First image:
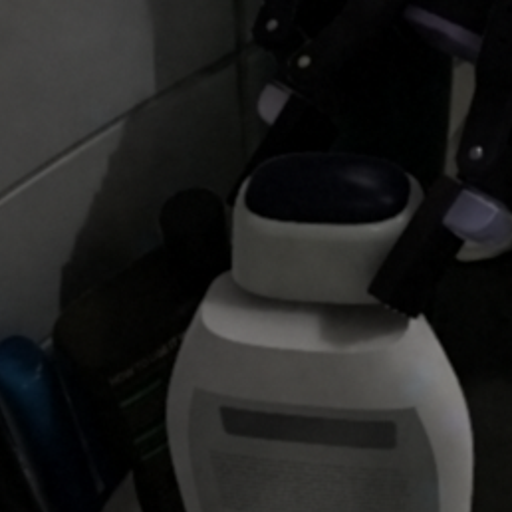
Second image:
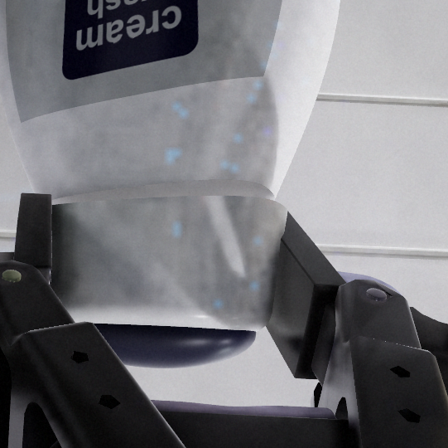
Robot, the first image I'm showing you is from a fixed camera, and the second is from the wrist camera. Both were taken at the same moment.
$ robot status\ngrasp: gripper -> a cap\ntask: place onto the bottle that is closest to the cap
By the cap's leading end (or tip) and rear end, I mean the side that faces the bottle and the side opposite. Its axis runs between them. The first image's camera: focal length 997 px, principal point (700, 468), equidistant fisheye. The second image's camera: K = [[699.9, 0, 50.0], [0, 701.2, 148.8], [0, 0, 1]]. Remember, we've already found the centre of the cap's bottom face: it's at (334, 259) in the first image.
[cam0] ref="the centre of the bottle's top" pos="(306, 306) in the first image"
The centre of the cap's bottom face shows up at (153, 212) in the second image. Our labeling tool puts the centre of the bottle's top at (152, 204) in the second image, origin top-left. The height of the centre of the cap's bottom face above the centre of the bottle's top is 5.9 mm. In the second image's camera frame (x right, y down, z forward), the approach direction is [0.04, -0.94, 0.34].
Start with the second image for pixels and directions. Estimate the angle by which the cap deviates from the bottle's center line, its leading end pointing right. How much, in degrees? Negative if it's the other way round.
1

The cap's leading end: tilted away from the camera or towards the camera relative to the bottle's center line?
Towards

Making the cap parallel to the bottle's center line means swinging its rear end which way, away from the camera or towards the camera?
Towards

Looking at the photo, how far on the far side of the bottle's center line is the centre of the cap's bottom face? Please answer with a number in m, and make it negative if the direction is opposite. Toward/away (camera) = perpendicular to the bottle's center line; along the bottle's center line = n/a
-0.0148

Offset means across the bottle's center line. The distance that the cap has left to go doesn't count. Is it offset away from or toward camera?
Toward
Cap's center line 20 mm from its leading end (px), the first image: (328, 208)
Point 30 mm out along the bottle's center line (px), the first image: (301, 225)
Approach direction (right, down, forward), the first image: [-0.24, 0.57, 0.78]
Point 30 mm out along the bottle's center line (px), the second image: (153, 324)
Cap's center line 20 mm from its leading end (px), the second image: (151, 299)
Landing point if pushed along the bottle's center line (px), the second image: (152, 187)
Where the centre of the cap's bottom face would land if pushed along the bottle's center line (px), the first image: (335, 274)
